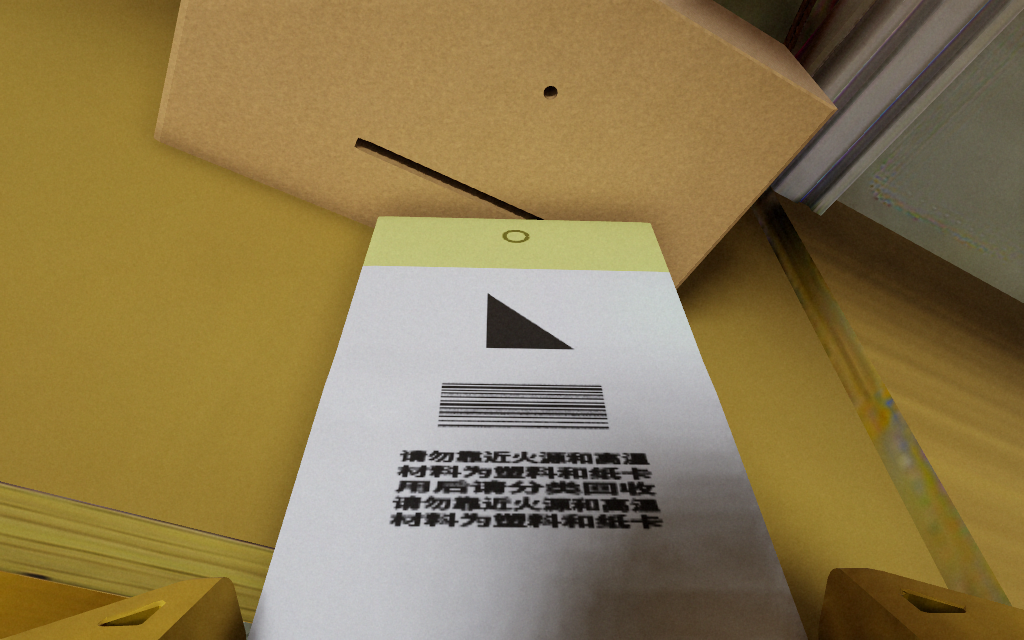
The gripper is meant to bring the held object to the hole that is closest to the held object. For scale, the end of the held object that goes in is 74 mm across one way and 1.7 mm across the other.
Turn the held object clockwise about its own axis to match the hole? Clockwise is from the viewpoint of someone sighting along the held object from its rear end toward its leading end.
Yes

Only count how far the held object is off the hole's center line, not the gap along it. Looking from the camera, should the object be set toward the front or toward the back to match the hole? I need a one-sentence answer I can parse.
It should be set toward the front.

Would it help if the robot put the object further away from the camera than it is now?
No

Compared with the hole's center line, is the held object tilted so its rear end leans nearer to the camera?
Yes

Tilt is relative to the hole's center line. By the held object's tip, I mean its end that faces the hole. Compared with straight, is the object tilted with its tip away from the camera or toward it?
It's tilted with its tip away from the camera.

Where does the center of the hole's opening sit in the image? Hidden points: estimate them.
(487, 200)

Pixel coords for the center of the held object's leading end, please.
(515, 220)

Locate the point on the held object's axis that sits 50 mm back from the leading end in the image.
(519, 333)

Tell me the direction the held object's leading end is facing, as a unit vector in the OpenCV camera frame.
[-0.01, -0.60, 0.80]

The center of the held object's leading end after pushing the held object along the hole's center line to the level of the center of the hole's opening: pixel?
(514, 207)
